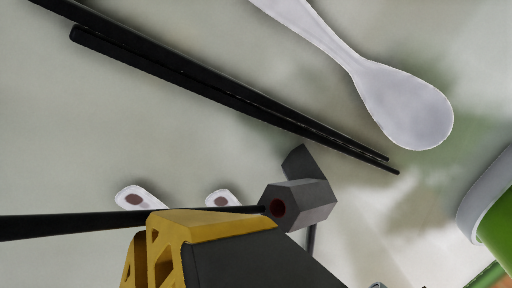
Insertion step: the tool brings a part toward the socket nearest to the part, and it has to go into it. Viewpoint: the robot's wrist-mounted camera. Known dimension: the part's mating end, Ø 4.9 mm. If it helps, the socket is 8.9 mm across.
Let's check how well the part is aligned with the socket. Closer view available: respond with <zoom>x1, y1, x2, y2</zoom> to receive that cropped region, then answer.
<zoom>210, 150, 310, 250</zoom>
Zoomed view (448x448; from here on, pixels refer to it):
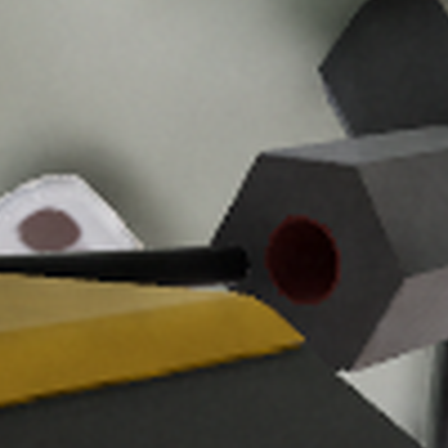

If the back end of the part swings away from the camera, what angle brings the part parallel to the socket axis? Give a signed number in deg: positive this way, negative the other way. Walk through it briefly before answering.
If it were straight, the part would be seen about 36° from end-on
It's seen about 37° from end-on
Its back end leans 37 - 36 = 1° away from the camera, so its leading end points towards the camera
=> -1

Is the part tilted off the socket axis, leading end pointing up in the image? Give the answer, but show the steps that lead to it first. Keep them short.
Leading end at (239,263)
30 mm back along its center line: (55,277)
If it were straight, that would be at (62,305)
The difference has a component of 29.0 px up in the image
At about 10.35 px/mm, that's 29.0 / 10.35 = 2.8 mm
Its back end leans asin(2.8 / 30) = 5° that way, so its leading end points down in the image
=> No

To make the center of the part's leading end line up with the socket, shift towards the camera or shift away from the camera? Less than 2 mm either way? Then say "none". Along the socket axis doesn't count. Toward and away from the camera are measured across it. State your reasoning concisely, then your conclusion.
Leading end at (239,263), socket at (302,260)
Gap along the axis ≈ 0.5 mm
Pushed straight in, it lands at (242,263)
Its miss has a component of 59.3 px away from the camera
Scale that way ≈ 7.31 px/mm
Offset = 59.3 / 7.31 = 8.1 mm
=> Towards
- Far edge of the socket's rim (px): (270,268)
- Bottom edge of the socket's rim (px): (312,301)
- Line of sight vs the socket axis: 34 deg
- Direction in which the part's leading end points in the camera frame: [0.62, 0.10, 0.78]
